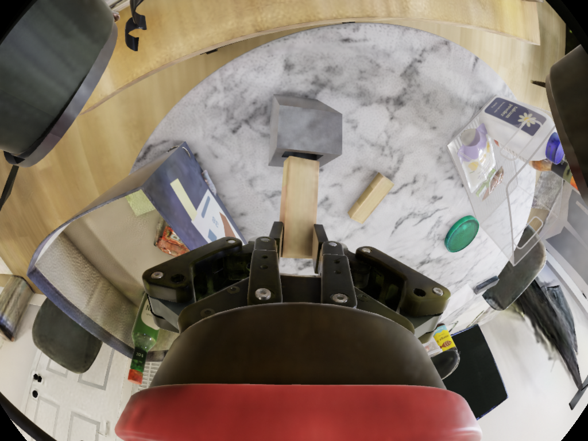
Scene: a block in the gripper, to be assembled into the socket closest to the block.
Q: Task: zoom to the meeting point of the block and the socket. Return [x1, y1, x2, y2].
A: [230, 100, 390, 260]
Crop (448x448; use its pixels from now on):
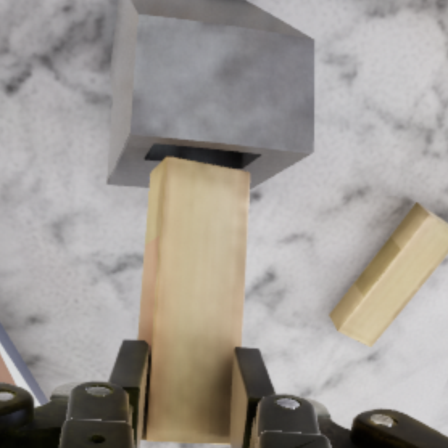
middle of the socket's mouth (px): (200, 156)
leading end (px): (200, 171)
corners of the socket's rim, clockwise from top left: (153, 143), (262, 154), (242, 169), (143, 159)
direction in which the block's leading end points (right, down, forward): [0.07, -0.99, 0.10]
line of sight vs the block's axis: 70°
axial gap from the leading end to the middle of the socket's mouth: 4.4 mm
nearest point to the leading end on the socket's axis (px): (200, 171)
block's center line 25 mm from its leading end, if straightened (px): (195, 260)

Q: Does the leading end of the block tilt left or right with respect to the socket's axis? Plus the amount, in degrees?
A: 1° right

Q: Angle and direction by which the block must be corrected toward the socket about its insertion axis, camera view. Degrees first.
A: 8° counterclockwise

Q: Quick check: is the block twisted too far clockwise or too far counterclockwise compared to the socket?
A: clockwise

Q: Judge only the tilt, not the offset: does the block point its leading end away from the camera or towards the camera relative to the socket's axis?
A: away

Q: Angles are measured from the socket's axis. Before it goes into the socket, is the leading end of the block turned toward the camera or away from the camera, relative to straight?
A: away

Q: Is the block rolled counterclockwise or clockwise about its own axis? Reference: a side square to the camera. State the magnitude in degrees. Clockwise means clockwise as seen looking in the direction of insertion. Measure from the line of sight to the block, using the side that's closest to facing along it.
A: 20° clockwise

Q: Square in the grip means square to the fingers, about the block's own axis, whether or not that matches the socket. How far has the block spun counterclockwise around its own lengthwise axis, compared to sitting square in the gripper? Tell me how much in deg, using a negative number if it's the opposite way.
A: -18
